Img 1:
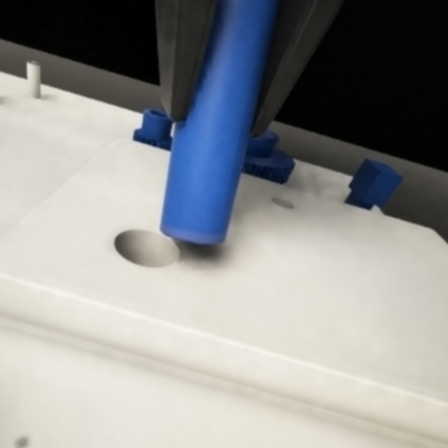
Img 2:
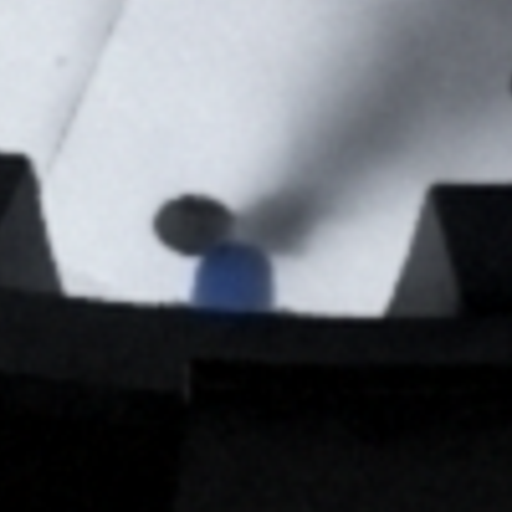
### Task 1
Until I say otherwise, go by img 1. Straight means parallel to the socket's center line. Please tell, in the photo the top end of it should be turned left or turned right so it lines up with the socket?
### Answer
right

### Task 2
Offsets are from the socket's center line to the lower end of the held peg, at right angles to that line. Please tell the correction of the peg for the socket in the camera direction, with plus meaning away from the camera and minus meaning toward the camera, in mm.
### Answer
+3 mm

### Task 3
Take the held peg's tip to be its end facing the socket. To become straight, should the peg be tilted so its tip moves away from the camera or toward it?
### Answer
It should be tilted so its tip moves away from the camera.

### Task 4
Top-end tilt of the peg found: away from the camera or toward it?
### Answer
The top end is tilted 19° away from the camera.

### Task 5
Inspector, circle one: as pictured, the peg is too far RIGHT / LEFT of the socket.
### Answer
Right
